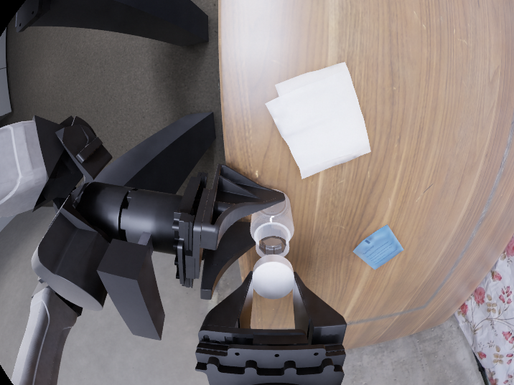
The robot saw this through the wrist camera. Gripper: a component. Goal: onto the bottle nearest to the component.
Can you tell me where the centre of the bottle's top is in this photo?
[272, 246]
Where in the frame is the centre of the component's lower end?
[273, 272]
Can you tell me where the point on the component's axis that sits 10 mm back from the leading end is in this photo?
[273, 277]
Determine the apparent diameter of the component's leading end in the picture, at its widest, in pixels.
40
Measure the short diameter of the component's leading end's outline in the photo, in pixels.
35
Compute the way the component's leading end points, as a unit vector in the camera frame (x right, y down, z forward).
[-0.01, -0.11, 0.99]
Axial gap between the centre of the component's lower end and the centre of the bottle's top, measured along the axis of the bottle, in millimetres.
21.7 mm
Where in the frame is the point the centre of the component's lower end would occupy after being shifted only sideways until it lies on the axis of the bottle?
[273, 263]
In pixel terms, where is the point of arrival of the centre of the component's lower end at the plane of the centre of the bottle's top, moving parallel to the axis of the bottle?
[272, 255]
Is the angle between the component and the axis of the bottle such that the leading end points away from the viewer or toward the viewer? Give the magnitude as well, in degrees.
26° away
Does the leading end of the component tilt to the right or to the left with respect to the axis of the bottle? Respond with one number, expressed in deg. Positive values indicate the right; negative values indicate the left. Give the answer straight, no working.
0
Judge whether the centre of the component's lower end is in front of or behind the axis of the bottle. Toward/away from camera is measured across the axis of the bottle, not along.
Behind
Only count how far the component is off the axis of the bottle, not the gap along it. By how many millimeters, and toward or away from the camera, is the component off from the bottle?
12.8 mm away from the camera.
